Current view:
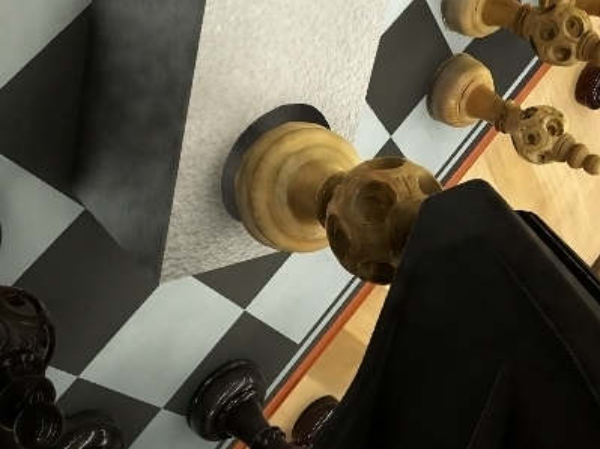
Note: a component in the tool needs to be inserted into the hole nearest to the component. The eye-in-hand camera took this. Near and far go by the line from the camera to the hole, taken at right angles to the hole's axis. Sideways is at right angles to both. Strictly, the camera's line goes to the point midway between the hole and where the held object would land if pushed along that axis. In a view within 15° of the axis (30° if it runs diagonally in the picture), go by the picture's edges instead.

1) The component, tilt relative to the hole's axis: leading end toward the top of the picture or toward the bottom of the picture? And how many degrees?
down, 8 degrees
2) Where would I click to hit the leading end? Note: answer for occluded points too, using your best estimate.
(295, 185)
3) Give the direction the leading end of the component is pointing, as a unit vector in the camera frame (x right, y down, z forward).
[-0.52, -0.01, 0.85]
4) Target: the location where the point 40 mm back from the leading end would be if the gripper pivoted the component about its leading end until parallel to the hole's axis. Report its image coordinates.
(423, 283)
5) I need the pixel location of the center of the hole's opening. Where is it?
(279, 164)
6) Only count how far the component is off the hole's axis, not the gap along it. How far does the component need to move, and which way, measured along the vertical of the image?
1.5 mm toward the top
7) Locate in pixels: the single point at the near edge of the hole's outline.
(239, 134)
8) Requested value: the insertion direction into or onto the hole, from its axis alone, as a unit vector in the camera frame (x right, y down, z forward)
[-0.70, -0.38, 0.61]
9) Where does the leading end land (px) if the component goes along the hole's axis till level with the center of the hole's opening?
(276, 171)
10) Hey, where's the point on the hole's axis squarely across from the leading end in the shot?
(297, 178)
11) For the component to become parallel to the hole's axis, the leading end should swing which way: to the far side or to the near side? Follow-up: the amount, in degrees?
near side, 27 degrees
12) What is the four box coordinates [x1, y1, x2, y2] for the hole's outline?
[220, 103, 331, 223]
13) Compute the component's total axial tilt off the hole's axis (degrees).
28 degrees
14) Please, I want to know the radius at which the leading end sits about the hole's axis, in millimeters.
1.7 mm
